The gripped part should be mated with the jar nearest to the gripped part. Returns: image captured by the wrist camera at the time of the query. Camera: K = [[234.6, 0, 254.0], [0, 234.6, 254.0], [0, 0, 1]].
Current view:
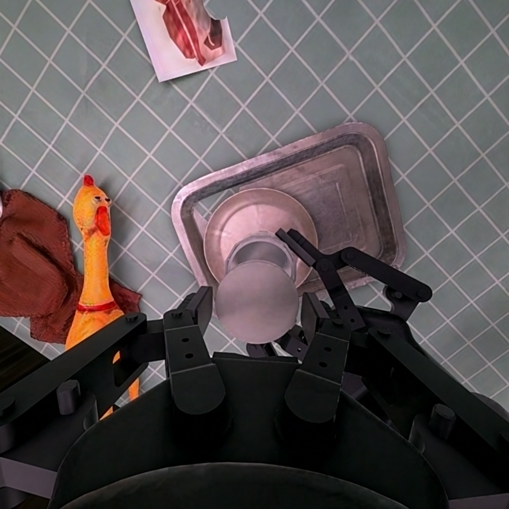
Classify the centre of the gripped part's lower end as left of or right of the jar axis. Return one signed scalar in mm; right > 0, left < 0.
-0.6
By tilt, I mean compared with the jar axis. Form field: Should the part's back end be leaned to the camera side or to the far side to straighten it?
The back end should be leaned 8° to the far side.
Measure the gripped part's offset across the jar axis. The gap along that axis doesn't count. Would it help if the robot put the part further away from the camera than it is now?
No
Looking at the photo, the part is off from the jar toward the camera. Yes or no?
No
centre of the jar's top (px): (260, 271)
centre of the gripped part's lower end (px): (259, 300)
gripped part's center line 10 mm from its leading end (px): (259, 304)
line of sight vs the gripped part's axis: 16°
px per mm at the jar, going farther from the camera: 1.4
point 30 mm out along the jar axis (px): (260, 286)
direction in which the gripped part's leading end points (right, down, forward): [0.03, -0.08, 1.00]
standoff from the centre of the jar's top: 7.0 mm
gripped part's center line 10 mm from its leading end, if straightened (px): (259, 306)
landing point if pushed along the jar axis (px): (259, 296)
